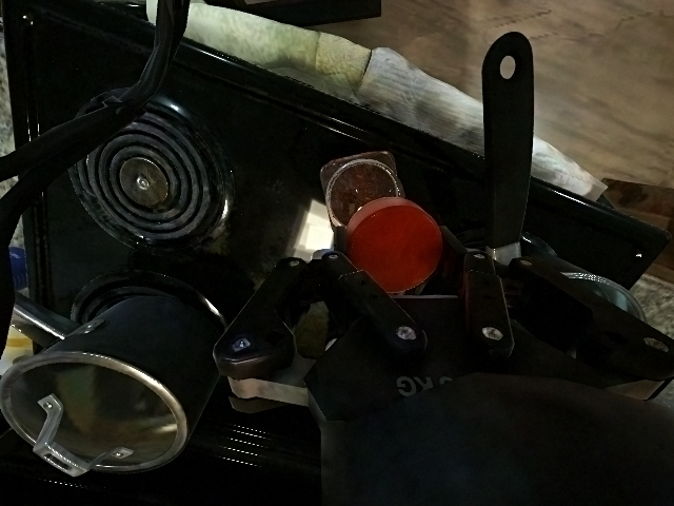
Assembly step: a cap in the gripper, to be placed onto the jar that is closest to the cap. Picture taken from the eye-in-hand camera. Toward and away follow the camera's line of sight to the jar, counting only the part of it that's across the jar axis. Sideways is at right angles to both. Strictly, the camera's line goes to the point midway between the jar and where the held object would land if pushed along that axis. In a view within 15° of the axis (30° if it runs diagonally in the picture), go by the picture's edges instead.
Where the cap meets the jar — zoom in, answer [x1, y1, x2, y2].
[250, 100, 470, 320]
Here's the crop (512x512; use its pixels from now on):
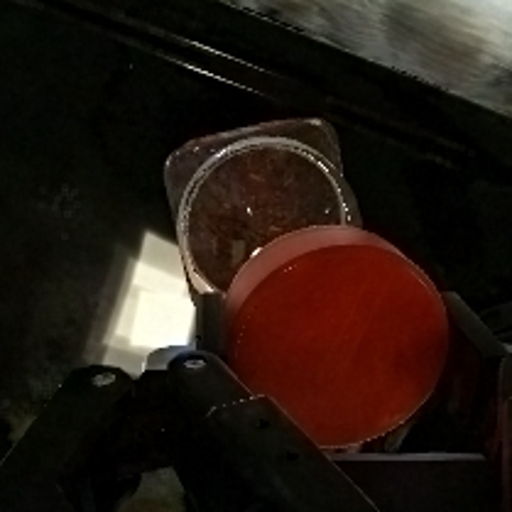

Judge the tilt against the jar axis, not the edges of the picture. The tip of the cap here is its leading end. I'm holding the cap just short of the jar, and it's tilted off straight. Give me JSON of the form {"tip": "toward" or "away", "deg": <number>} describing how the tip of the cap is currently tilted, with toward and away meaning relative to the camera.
{"tip": "toward", "deg": 4.5}

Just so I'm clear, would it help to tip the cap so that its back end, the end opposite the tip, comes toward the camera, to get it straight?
Yes

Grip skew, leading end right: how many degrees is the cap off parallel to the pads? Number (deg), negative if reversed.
-2.5

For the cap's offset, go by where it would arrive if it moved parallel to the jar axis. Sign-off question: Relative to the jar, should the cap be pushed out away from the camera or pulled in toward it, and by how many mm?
In toward the camera, 25.7 mm

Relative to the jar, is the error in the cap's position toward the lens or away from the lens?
Away from the lens

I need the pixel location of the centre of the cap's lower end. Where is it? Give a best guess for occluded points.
(320, 324)

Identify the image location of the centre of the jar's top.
(271, 240)

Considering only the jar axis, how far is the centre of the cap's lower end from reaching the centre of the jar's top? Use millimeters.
Hard to tell when looking along the axis: probably 4 to 22 mm. A look from the side would settle it.

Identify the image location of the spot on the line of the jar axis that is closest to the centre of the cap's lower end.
(274, 246)

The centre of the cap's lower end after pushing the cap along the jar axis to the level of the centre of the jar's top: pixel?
(315, 315)

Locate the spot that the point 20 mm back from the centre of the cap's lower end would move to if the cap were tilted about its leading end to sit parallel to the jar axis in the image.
(334, 349)
